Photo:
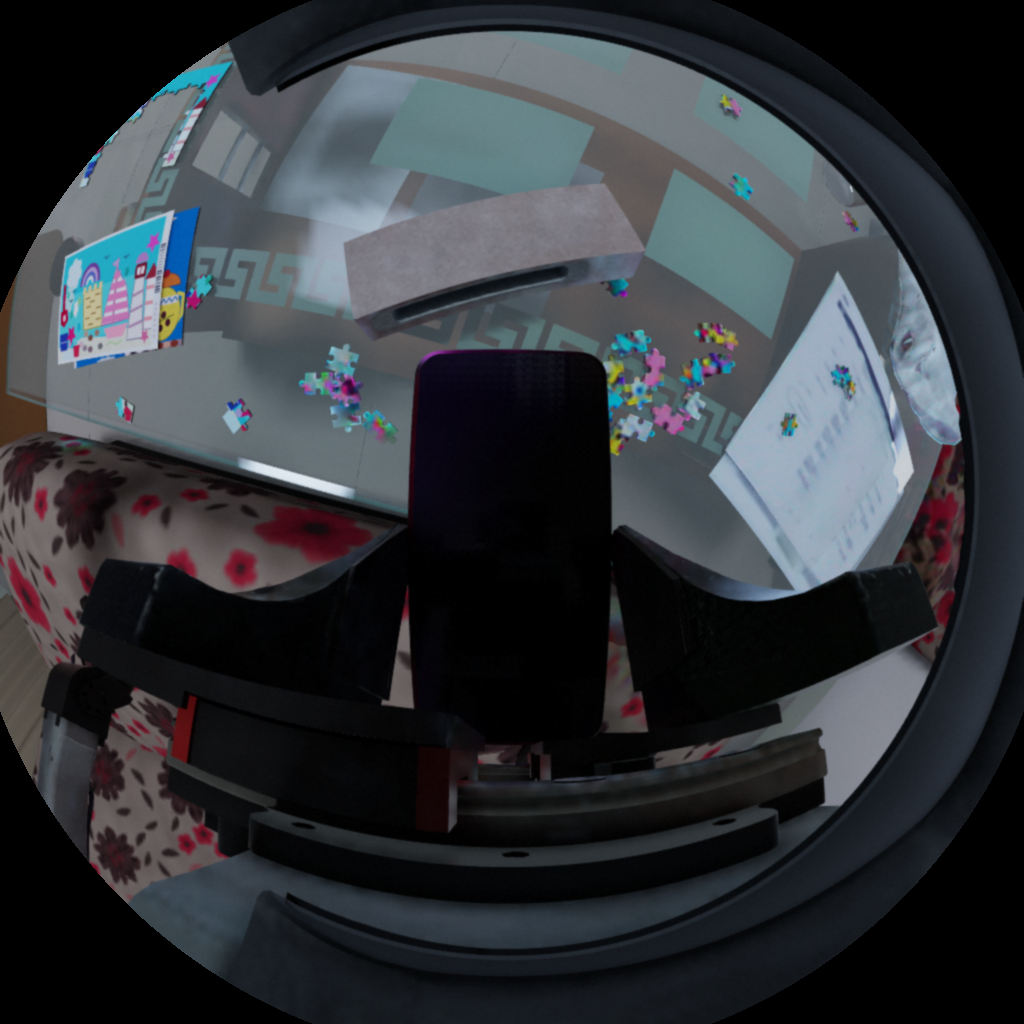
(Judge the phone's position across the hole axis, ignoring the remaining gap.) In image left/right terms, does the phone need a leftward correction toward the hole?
Yes

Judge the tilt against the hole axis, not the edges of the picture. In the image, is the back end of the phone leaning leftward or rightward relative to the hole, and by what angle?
Leftward, 16°

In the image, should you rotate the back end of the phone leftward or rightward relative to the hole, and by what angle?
Rightward, 16°

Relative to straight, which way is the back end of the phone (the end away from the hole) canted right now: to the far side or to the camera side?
Camera side

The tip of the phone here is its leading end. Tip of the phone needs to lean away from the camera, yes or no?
No

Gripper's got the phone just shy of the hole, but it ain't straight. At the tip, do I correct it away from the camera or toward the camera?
Toward
